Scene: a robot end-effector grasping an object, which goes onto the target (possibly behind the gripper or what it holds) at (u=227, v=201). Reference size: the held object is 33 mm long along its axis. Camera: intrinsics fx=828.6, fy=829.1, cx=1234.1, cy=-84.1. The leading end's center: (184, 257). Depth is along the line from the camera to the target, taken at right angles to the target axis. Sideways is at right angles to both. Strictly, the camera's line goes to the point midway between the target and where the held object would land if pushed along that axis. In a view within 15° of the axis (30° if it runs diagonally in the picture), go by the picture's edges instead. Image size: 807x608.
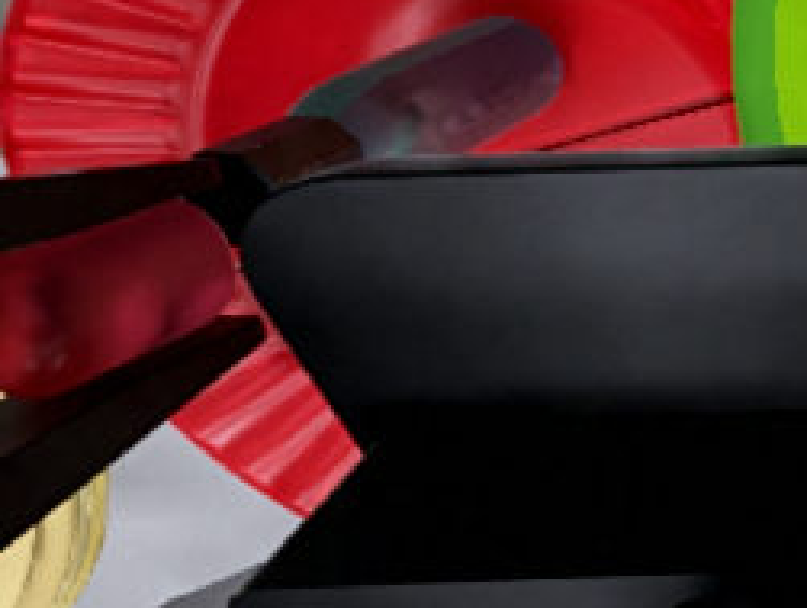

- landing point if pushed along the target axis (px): (231, 234)

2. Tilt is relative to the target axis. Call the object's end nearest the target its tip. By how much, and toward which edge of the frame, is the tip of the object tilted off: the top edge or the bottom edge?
7° toward the bottom edge

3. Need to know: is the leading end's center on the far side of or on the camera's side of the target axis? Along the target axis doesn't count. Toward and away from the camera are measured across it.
far side
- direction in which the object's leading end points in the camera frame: [0.18, -0.15, 0.97]

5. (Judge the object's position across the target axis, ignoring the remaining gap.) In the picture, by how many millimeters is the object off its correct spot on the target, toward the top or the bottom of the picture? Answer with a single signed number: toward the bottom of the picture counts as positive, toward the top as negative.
+4.9 mm

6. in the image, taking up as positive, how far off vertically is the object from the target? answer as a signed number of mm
-4.9 mm

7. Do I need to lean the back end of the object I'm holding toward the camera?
Yes.
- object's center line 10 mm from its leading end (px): (80, 298)
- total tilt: 12 degrees
